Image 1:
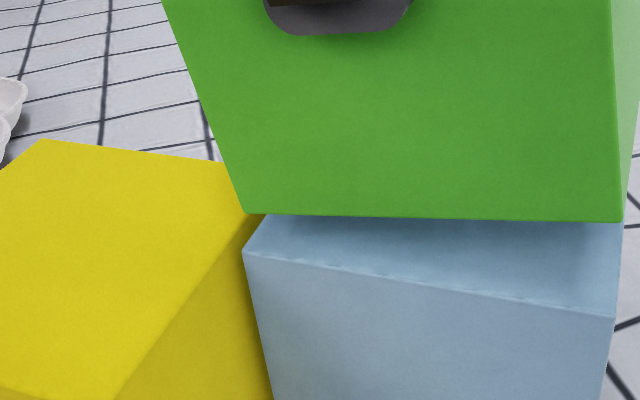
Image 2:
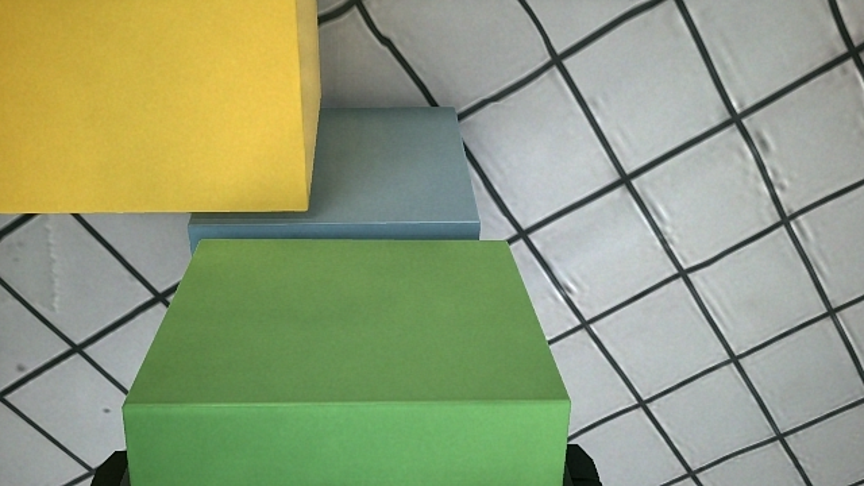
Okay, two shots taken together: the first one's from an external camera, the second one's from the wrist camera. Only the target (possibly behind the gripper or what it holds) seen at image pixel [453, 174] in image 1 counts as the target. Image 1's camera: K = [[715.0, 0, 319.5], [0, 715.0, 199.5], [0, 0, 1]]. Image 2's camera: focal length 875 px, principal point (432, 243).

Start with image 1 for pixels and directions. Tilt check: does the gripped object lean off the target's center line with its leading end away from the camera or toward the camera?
Toward

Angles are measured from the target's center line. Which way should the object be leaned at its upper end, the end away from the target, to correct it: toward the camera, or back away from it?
Toward the camera

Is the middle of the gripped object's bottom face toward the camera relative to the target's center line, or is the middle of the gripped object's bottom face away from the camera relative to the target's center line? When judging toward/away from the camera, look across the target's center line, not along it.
Away

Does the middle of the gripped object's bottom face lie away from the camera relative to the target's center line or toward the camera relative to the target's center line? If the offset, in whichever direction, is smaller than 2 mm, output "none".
Away

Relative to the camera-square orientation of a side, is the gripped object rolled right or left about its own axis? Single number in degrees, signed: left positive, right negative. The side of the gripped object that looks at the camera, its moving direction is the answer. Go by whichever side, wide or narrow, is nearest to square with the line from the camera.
18.9

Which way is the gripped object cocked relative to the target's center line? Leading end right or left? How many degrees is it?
Right, 9.7°

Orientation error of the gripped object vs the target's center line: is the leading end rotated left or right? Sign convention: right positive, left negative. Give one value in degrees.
9.7

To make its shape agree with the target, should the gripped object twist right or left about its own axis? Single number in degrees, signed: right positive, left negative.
1.4

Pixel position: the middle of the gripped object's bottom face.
(458, 120)

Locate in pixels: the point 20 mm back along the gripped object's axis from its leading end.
(442, 31)

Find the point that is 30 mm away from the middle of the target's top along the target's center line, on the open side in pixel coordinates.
(454, 46)

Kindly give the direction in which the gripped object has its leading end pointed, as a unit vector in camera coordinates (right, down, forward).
[0.26, 0.82, 0.51]

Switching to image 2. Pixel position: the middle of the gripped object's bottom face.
(355, 369)

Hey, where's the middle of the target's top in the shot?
(340, 340)

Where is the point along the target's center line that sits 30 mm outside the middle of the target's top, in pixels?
(337, 422)

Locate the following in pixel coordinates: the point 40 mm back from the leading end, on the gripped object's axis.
(353, 468)

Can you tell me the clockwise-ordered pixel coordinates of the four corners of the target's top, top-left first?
(185, 225), (482, 221), (469, 435), (217, 443)

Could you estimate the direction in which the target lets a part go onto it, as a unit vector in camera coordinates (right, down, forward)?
[-0.06, -0.53, 0.84]

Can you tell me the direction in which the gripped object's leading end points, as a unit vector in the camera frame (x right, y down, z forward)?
[-0.07, -0.38, 0.92]

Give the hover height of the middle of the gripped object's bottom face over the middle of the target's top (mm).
11 mm

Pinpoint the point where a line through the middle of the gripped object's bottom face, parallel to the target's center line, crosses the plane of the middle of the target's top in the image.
(355, 340)

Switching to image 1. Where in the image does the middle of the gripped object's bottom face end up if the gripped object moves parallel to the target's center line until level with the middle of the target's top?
(457, 165)
